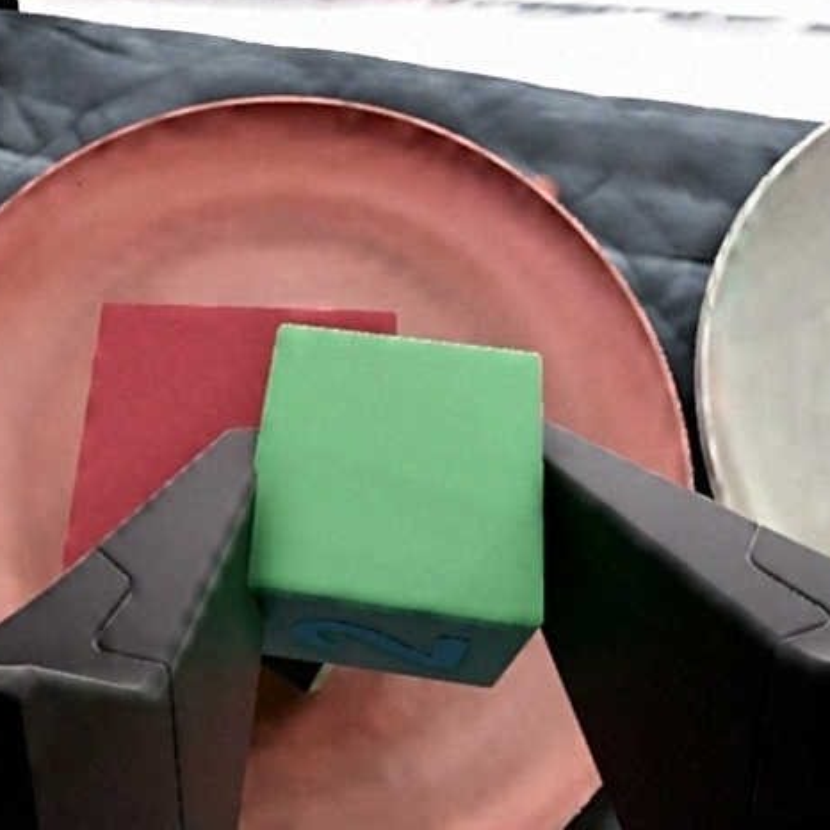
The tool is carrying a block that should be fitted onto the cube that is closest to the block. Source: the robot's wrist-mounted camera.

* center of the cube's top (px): (233, 454)
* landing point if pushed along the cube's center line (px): (380, 566)

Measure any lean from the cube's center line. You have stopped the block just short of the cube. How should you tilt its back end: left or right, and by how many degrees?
Left, 3°

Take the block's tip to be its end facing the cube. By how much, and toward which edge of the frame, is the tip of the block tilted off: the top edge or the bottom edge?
12° toward the bottom edge
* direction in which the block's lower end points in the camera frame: [0.02, 0.58, 0.82]

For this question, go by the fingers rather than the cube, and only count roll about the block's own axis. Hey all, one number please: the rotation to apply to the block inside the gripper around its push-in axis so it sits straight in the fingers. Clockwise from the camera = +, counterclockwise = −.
-10°

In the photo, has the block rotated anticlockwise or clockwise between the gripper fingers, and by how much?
It has rotated 10° clockwise between the fingers.

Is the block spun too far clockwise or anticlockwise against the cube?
clockwise

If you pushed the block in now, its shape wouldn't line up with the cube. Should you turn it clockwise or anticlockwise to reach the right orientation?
Turn it anticlockwise.
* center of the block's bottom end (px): (381, 550)
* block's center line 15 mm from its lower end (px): (389, 507)

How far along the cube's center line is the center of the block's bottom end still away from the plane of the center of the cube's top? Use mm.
Unclear from nearly end-on: probably 8 to 24 mm. A side view would settle it.

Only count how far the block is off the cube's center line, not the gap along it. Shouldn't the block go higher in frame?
Yes

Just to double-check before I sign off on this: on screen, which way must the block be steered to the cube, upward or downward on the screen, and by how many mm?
Upward, 16.9 mm
